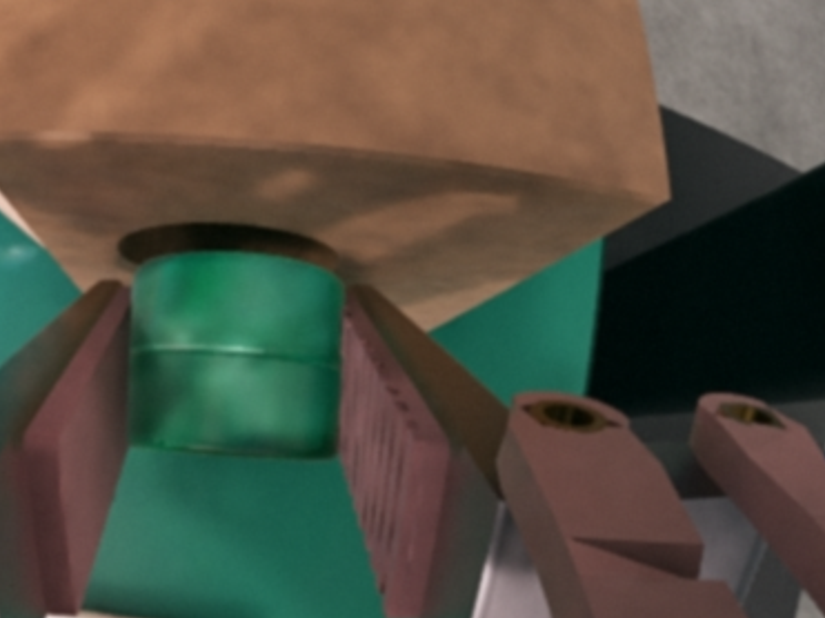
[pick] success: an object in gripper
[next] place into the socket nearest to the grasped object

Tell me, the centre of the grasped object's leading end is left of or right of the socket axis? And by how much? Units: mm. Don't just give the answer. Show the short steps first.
Leading end at (239, 276), socket at (228, 256)
Gap along the axis ≈ 3.0 mm
Pushed straight in, it lands at (240, 257)
Its miss has a component of 12.6 px right
Scale that way ≈ 6.66 px/mm
Offset = 12.6 / 6.66 = 1.9 mm
Answer: Right, 1.9 mm
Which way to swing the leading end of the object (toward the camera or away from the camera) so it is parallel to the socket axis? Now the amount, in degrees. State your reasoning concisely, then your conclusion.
If it were straight, the object would be seen about 76° from end-on
It's seen about 77° from end-on
Its rear end leans 77 - 76 = 1° away from the camera, so its leading end points toward the camera
Answer: Away, 1 degree
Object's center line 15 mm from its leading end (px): (232, 376)
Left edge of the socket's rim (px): (117, 251)
